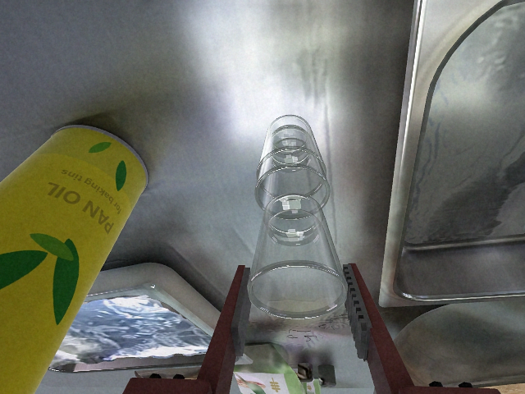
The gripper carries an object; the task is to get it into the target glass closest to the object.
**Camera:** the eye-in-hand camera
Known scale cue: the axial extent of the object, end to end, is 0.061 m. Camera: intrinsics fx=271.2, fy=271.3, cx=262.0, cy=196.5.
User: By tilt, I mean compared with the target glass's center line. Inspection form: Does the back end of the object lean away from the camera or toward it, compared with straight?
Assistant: The back end leans 5° toward the camera.
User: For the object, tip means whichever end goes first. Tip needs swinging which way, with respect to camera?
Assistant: Toward the camera.
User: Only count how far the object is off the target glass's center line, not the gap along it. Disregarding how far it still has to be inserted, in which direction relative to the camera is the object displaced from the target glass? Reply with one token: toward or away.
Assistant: away
